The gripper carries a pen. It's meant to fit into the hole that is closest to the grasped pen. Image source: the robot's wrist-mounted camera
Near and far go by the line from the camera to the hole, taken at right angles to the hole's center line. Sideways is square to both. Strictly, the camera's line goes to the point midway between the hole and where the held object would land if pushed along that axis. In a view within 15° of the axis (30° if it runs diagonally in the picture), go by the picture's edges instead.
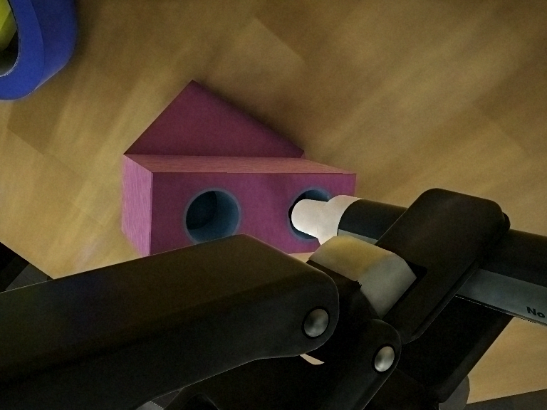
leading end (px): [292, 211]
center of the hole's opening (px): [312, 214]
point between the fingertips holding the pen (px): [480, 235]
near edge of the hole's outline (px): [292, 205]
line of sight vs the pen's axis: 40°
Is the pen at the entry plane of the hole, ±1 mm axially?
no
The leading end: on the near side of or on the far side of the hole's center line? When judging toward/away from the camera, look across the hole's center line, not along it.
near side
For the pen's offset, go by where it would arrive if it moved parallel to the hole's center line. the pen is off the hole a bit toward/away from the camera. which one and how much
toward, 12.0 mm
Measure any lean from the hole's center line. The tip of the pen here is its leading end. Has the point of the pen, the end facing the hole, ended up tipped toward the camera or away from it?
Toward the camera
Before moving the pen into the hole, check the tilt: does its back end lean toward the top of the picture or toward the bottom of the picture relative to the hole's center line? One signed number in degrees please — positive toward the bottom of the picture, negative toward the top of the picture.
-6
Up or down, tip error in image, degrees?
Down 6°
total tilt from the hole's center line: 10°
